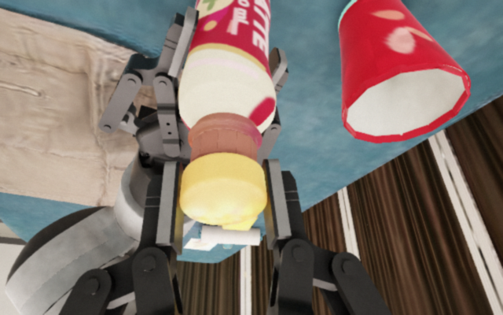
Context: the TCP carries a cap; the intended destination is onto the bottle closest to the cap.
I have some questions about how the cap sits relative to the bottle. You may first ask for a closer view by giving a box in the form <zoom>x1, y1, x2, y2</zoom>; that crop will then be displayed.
<zoom>140, 100, 270, 230</zoom>
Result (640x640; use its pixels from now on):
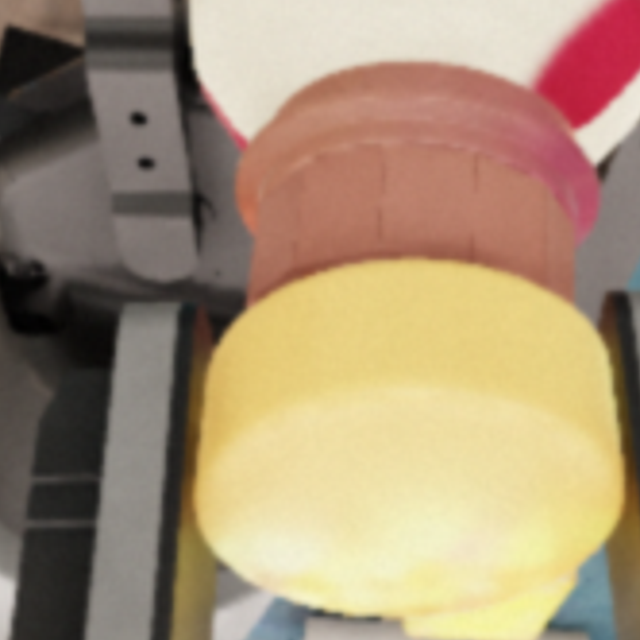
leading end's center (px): x=414, y=375
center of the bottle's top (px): x=409, y=341
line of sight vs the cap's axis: 54°
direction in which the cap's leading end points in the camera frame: [-0.08, -0.77, 0.64]
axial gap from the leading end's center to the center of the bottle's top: 5.2 mm
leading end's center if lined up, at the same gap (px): x=405, y=387
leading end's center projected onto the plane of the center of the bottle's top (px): x=418, y=328
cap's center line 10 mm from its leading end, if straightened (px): x=407, y=470
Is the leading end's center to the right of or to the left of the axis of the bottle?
right
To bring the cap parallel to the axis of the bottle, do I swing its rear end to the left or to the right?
left
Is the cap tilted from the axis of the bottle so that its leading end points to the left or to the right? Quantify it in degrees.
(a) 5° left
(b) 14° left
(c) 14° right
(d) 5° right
a
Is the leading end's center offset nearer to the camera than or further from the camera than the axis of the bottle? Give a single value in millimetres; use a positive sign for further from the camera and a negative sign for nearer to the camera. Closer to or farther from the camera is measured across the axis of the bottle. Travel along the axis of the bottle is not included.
-2.9
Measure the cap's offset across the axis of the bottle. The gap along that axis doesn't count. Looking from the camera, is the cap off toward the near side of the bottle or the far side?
Near side
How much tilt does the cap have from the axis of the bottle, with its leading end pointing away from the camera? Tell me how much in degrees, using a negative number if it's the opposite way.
10
